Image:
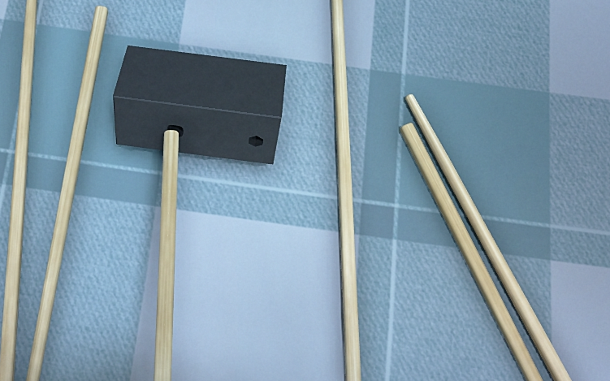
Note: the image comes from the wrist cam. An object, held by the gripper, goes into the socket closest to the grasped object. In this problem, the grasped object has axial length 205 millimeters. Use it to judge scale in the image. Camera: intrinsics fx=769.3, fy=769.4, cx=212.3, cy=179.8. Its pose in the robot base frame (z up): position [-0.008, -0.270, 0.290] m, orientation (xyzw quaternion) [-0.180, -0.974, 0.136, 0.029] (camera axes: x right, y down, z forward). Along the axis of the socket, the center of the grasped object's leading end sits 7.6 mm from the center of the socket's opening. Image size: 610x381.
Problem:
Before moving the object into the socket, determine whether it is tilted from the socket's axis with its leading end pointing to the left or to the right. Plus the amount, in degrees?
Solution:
7 degrees left

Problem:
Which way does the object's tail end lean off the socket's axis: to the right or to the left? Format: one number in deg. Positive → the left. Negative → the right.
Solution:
-7

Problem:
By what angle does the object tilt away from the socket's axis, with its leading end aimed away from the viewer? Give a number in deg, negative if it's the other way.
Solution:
1

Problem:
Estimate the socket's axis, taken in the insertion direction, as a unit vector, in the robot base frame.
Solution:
[-0.44, -0.81, -0.39]

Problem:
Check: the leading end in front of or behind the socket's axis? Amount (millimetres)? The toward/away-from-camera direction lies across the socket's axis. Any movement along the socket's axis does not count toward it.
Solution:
6.3 mm in front

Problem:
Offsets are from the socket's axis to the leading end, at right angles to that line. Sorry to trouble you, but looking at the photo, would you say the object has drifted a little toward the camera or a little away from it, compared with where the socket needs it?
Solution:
toward

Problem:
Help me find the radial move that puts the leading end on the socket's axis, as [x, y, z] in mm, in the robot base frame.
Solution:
[0.9, 2.3, -5.8]

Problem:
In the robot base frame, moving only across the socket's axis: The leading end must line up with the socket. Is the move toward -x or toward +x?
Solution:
+x

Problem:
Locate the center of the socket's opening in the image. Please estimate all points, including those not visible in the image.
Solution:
(175, 130)

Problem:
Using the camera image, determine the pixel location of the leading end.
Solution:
(171, 134)

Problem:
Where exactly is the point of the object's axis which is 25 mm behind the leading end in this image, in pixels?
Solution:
(169, 189)

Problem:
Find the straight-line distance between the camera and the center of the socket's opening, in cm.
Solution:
28.3 cm

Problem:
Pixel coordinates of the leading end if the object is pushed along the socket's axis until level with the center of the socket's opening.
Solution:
(174, 118)

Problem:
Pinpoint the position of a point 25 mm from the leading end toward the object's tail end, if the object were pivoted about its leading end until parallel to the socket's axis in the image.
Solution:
(159, 189)
